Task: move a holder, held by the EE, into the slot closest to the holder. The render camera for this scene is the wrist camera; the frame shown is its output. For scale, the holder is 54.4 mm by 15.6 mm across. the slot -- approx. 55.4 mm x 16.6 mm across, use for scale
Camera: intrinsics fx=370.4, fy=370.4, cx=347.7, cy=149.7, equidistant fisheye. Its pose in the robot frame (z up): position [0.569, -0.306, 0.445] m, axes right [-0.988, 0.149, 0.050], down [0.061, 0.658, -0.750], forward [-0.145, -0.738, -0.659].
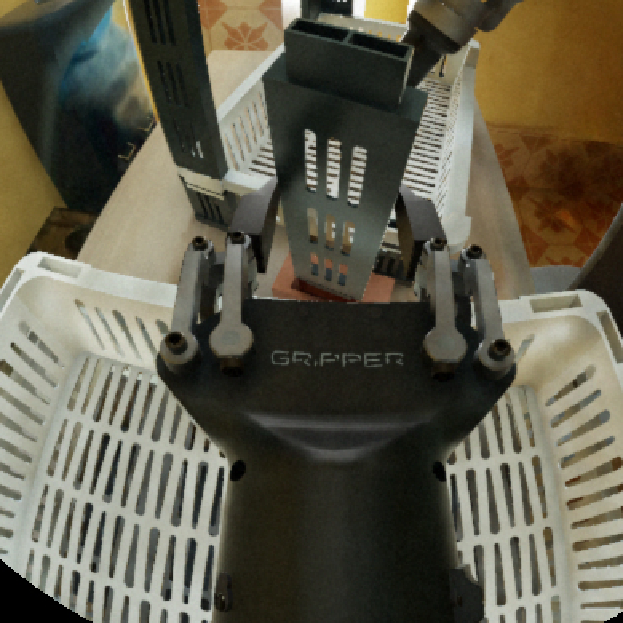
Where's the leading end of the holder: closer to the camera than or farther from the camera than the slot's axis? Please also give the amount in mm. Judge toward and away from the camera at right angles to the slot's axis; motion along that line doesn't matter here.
Closer, 0.4 mm
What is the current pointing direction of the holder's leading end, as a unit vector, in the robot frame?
[-0.01, -0.17, -0.99]
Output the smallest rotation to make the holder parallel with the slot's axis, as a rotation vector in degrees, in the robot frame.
[10, -1, 0]
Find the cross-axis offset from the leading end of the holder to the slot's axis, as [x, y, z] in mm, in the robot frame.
[4.5, -1.0, 0.0]
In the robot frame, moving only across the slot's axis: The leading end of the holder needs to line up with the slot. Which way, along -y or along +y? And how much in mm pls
-y, 1.0 mm
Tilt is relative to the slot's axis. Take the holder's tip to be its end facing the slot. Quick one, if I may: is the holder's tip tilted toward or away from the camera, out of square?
Away
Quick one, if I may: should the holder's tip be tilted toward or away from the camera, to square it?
Toward
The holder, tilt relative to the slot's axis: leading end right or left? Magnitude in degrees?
Left, 1°
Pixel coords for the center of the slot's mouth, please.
[324, 290]
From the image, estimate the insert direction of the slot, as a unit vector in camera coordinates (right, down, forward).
[-0.05, 0.75, 0.66]
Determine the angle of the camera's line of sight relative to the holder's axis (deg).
18°
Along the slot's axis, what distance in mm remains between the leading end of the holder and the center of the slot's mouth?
Unclear at this size: probably 0 to 11 mm. A closer look would settle it.
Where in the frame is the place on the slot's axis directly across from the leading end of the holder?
[324, 286]
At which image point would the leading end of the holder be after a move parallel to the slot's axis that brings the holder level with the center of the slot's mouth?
[330, 290]
